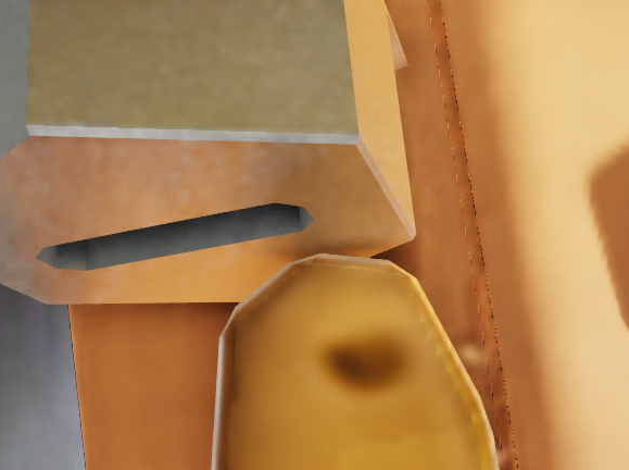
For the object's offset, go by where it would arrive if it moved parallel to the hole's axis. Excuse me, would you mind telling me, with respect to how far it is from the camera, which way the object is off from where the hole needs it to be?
Too far from the camera

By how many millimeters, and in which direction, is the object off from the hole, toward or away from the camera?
7.5 mm away from the camera

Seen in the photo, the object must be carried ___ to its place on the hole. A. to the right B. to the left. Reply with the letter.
B

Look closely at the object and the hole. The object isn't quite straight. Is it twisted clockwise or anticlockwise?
clockwise

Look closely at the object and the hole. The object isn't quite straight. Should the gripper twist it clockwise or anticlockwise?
anticlockwise
